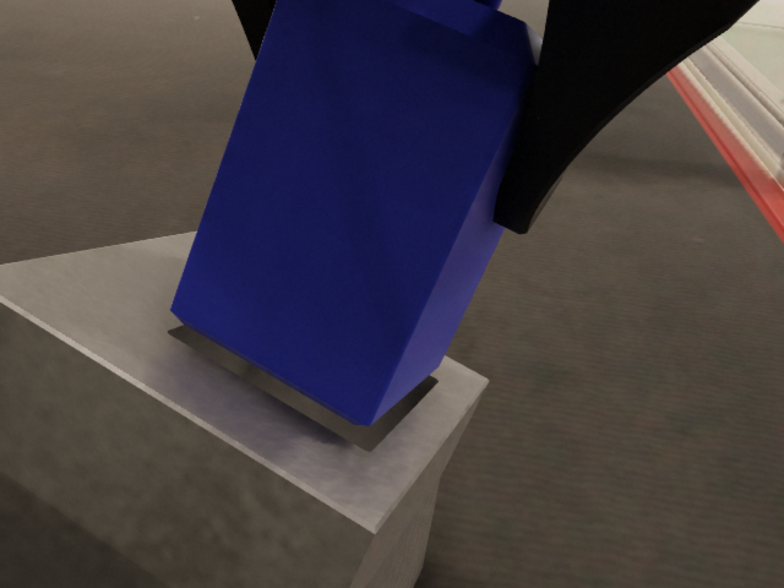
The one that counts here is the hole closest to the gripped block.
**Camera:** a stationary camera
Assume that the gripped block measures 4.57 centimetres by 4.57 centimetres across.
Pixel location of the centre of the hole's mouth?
(316, 358)

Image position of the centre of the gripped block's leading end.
(313, 348)

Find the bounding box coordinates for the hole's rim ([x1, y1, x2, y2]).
[164, 290, 439, 453]

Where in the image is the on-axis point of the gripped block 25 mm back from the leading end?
(357, 243)

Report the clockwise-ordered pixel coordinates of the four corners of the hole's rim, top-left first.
(164, 331), (277, 290), (439, 380), (369, 453)

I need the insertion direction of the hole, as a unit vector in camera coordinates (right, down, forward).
[-0.39, 0.87, 0.30]

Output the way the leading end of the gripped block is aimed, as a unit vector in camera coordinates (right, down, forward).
[-0.39, 0.88, 0.29]

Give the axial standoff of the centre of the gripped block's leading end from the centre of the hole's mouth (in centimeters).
0.35

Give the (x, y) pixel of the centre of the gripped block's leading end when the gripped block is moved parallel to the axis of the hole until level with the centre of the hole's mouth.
(308, 361)

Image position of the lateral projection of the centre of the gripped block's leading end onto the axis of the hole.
(321, 345)

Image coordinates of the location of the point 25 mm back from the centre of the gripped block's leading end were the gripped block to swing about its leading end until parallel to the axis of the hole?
(357, 244)

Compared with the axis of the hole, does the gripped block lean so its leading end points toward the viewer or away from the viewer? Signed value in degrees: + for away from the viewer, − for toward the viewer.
-1

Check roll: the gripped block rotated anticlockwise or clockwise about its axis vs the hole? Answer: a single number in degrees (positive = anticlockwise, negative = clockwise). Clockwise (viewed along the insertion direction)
-1

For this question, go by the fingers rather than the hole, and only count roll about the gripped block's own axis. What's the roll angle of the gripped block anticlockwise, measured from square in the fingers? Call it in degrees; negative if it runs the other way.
-1

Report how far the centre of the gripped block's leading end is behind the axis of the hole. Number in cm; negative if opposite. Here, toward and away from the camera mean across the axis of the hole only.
-0.31

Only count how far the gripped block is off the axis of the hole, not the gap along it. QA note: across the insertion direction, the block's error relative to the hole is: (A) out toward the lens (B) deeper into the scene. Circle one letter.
A

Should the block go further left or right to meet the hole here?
right
